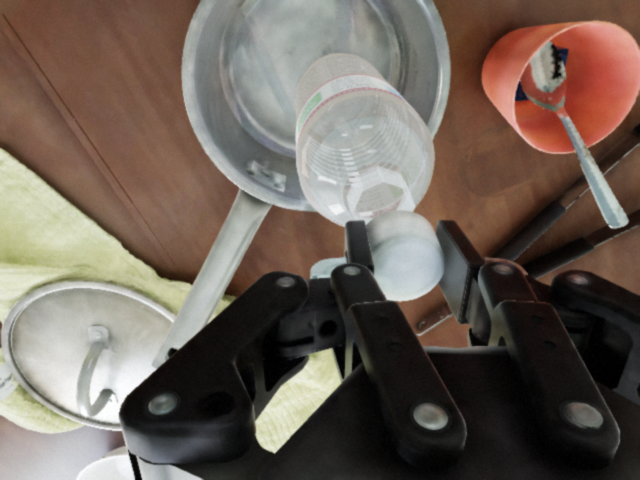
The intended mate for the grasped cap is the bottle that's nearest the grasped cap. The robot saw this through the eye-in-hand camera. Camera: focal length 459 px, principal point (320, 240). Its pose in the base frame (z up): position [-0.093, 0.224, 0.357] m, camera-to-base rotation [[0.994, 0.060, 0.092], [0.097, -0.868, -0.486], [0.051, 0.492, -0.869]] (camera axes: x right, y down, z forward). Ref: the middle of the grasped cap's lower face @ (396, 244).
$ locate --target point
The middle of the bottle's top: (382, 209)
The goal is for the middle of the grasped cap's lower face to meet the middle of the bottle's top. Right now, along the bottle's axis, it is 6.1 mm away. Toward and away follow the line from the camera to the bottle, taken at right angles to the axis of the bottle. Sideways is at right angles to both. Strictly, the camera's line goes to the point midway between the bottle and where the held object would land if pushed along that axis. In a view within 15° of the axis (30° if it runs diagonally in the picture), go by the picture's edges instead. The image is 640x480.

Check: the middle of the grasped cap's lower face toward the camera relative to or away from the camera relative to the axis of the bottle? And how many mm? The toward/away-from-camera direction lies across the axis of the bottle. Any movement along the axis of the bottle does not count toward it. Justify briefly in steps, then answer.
Leading end at (396, 244), bottle at (382, 209)
Gap along the axis ≈ 6.1 mm
Pushed straight on, it lands at (393, 236)
Its miss has a component of 29.7 px away from the camera
Scale that way ≈ 2.26 px/mm
Offset = 29.7 / 2.26 = 13.1 mm
Answer: Away, 13.1 mm

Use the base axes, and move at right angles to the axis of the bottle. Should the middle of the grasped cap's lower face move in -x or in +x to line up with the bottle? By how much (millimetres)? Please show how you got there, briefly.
Move right ≈ 0.2 mm, along [0.88, 0.47, 0.00]
Move away from the camera ≈ -13.1 mm, along [0.47, -0.88, 0.00]
x: 0.2 × 0.88 + -13.1 × 0.47 = -6.0 mm
Answer: -x, 6.0 mm

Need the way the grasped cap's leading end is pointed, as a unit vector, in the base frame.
[0.03, 0.04, -1.00]

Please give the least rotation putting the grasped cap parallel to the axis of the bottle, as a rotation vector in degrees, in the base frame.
[-2, 2, 0]

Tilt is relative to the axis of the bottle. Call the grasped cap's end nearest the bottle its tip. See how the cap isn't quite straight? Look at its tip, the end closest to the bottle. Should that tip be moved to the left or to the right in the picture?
Left

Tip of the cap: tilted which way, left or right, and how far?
3° to the right

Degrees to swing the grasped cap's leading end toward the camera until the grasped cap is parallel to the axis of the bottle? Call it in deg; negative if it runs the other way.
-1

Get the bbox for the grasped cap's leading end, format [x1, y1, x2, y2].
[356, 209, 435, 276]

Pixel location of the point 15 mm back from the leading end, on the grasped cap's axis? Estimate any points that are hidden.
(402, 267)

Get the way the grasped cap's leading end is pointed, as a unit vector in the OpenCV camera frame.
[-0.01, -0.52, 0.85]

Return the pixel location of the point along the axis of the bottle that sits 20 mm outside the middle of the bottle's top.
(392, 234)
